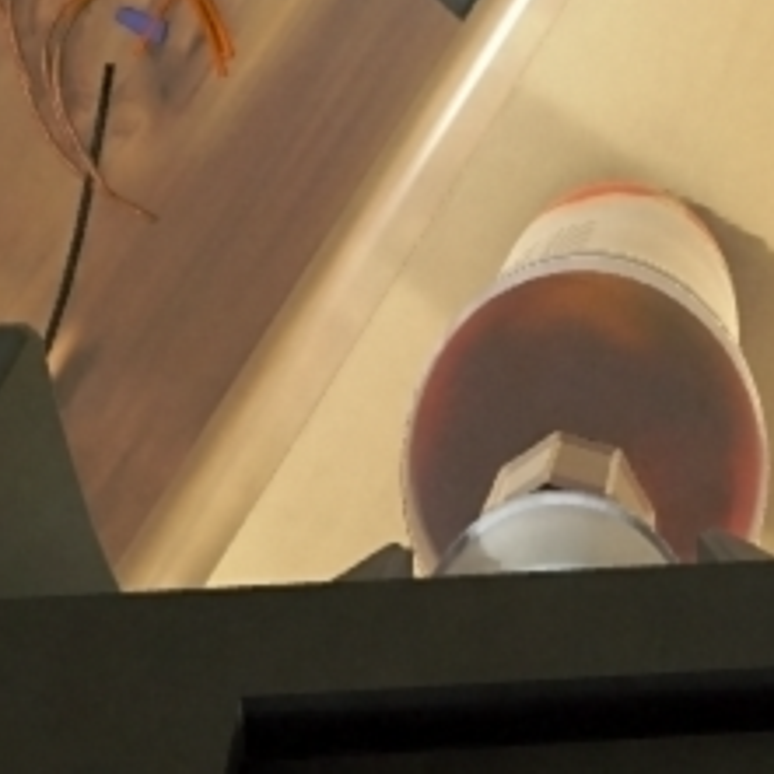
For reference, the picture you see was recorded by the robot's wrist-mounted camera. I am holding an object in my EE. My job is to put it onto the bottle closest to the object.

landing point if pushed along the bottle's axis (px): (586, 522)
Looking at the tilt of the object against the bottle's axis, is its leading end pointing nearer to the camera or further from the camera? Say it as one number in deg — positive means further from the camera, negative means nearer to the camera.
3
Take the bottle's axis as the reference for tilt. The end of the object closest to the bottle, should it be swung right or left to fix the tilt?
It should be swung right.
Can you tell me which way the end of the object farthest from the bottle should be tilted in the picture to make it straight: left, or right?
Left
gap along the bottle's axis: 43 mm
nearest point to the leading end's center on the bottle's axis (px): (516, 731)
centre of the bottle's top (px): (556, 576)
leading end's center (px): (556, 659)
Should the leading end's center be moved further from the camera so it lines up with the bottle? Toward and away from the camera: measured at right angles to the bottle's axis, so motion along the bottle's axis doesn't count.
yes
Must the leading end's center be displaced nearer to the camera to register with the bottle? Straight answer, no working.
no
